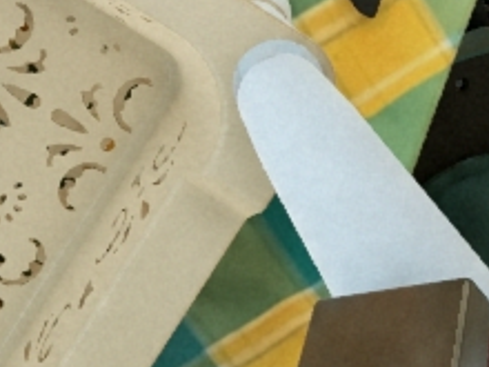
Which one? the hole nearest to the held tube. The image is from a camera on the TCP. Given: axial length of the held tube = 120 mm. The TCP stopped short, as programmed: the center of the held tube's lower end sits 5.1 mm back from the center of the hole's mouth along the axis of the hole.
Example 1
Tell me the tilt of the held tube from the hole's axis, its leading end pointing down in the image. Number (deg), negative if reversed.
-17

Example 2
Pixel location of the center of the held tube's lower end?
(279, 93)

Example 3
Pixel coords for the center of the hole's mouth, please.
(278, 85)

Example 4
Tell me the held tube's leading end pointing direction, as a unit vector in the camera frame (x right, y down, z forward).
[-0.35, -0.40, 0.85]

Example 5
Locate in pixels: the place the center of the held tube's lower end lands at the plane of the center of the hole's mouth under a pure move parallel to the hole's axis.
(277, 88)
